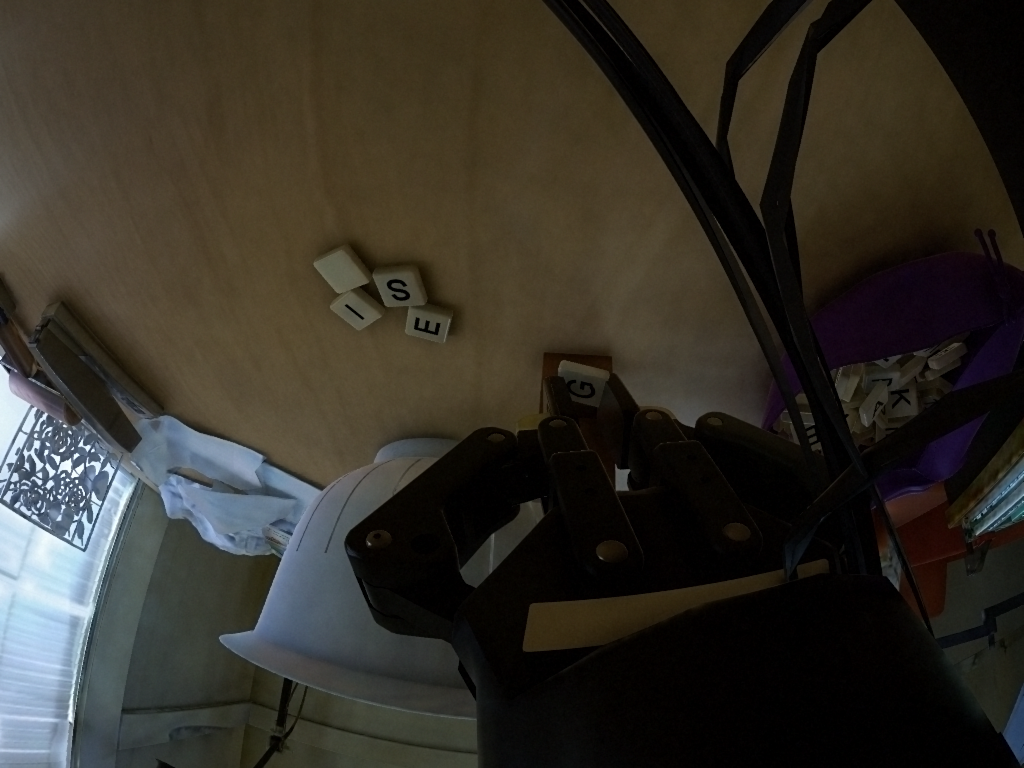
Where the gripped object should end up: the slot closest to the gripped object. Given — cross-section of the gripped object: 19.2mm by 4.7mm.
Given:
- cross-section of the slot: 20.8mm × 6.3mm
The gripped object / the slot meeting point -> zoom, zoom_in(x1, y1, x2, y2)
zoom_in(530, 350, 640, 460)
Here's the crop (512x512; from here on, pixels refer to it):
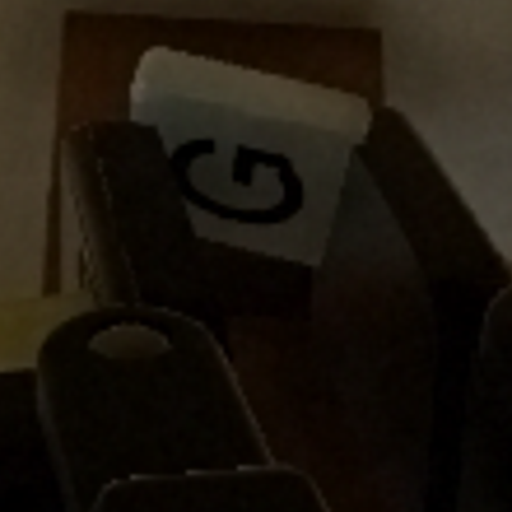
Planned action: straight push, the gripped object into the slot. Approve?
Not yet. Turn the gripped object 14 degrees anticlockwise, as seen from its tail end. Then push it straight in.
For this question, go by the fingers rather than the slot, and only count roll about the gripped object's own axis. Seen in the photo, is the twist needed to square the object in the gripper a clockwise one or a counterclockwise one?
It's a counterclockwise twist.
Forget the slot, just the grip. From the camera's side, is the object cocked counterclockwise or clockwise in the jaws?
clockwise
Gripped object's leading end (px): (234, 228)
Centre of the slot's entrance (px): (220, 286)
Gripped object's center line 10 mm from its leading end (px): (243, 158)
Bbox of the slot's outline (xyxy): [104, 250, 334, 322]
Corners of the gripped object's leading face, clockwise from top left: (136, 181), (346, 234), (334, 277), (121, 222)
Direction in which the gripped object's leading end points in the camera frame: [0.05, 0.61, 0.79]
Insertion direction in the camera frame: [0.04, 0.60, 0.80]
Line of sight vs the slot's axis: 33 degrees
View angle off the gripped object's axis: 36 degrees
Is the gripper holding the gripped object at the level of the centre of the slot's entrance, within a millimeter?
No
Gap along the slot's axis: 9 mm
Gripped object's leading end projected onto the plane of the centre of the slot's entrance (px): (225, 287)
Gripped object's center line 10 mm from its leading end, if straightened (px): (244, 160)
